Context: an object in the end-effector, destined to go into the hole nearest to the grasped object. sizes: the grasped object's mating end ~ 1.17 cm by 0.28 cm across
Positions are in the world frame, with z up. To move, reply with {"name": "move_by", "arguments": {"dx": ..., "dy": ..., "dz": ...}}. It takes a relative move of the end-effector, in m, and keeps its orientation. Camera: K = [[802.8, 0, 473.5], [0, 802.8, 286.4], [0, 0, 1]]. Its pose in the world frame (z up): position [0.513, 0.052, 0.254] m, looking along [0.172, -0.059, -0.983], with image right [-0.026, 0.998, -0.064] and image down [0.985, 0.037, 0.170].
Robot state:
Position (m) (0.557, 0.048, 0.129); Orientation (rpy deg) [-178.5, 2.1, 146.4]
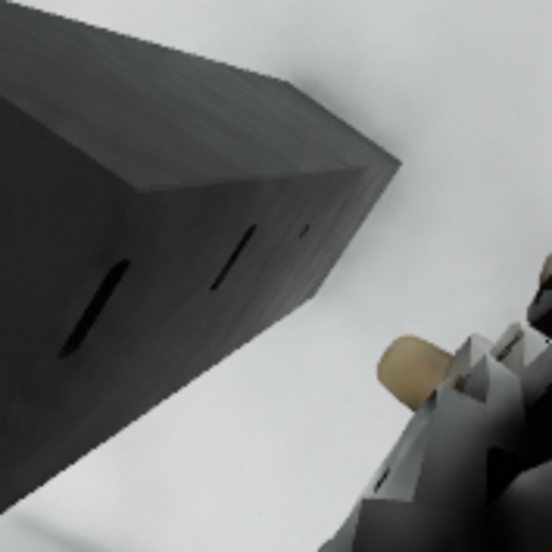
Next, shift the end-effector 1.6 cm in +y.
{"name": "move_by", "arguments": {"dx": 0.000, "dy": 0.016, "dz": 0.000}}
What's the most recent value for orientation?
[-178.5, 2.1, 146.4]
